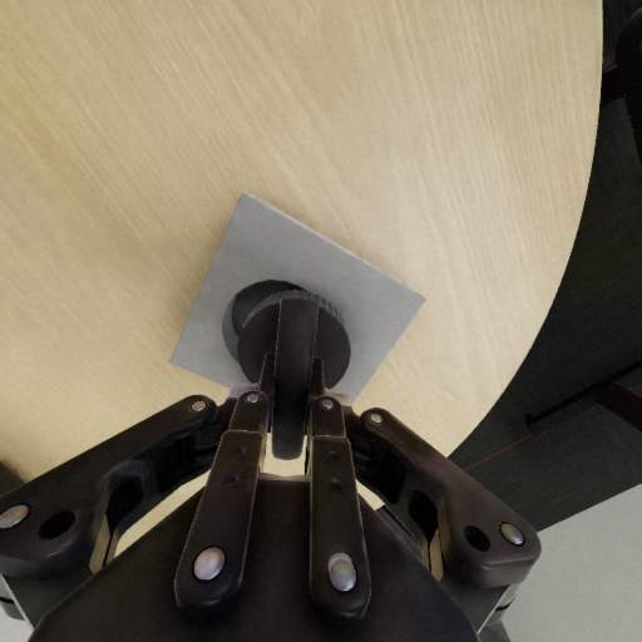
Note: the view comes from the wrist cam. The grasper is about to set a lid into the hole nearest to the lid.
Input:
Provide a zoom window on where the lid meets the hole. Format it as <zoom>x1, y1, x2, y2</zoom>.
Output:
<zoom>140, 150, 420, 430</zoom>
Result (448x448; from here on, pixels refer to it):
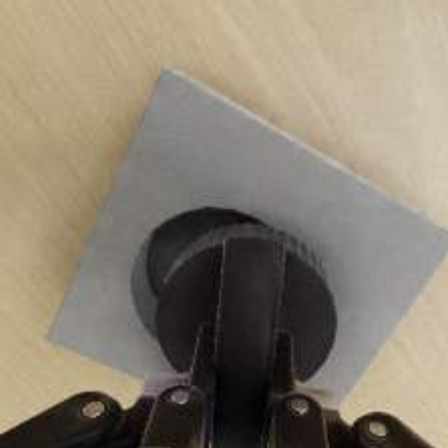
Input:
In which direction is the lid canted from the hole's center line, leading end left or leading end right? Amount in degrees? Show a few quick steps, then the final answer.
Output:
Leading end at (249,302)
50 mm back along its center line: (243,374)
If it were straight, that would be at (242,369)
The difference has a component of 1.9 px right
At about 3.21 px/mm, that's 1.9 / 3.21 = 0.6 mm
Its back end leans asin(0.6 / 50) = 1° that way, so its leading end points left
Answer: Left, 1 degree
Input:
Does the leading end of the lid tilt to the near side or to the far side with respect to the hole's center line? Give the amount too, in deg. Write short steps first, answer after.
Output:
If it were straight, the lid would be seen about 25° from end-on
It's seen about 26° from end-on
Its back end leans 26 - 25 = 1° to the far side, so its leading end points to the near side
Answer: Near side, 1 degree
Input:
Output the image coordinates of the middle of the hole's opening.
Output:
(216,290)
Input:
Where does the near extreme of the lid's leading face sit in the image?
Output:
(264,223)
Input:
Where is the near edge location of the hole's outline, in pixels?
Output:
(230,208)
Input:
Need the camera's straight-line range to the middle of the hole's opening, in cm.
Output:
19.4 cm
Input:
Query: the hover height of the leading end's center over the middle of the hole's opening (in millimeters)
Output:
5.0 mm
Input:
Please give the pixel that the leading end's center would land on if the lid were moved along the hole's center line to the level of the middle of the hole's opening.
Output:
(249,298)
